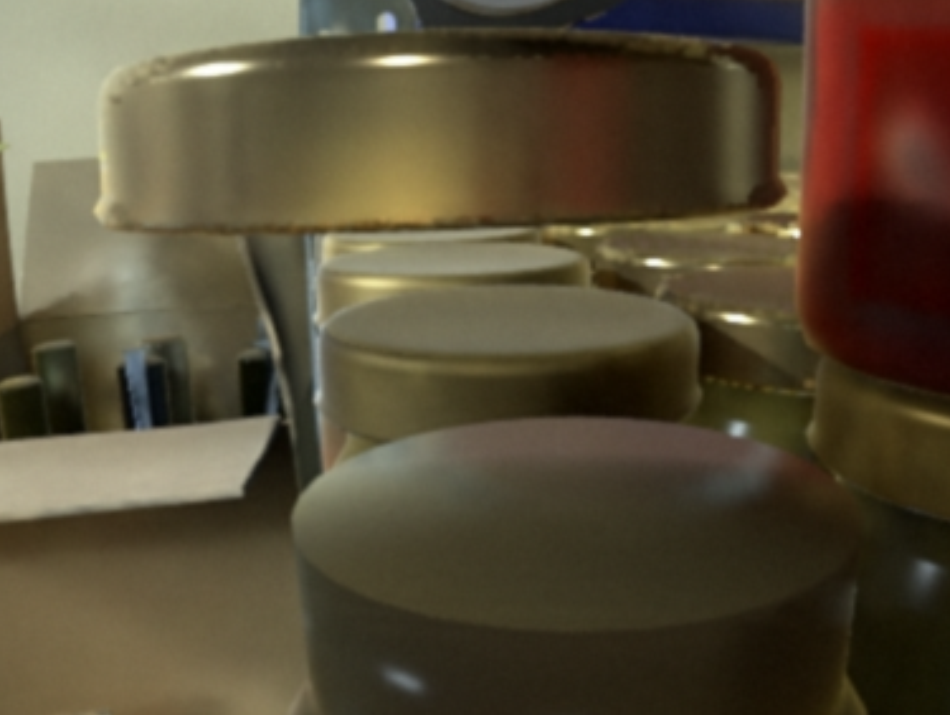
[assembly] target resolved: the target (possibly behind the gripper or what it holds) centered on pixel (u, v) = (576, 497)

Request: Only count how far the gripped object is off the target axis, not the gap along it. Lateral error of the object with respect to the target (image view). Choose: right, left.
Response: Left
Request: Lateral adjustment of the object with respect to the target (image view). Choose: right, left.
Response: Right
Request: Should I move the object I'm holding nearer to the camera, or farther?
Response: I should move it nearer.
